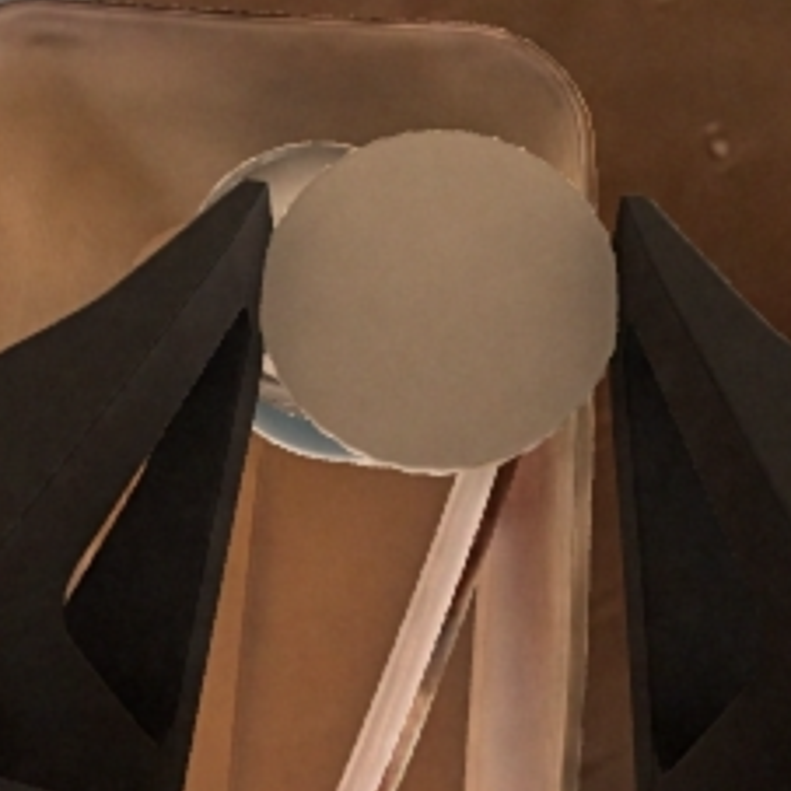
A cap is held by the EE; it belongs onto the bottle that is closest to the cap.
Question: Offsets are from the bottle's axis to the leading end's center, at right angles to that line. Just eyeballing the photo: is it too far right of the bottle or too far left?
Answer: It's too far right.
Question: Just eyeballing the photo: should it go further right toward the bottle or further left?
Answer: It should go further left.
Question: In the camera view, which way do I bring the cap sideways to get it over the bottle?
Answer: To the left
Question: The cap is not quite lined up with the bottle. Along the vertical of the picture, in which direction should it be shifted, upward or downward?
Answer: Upward
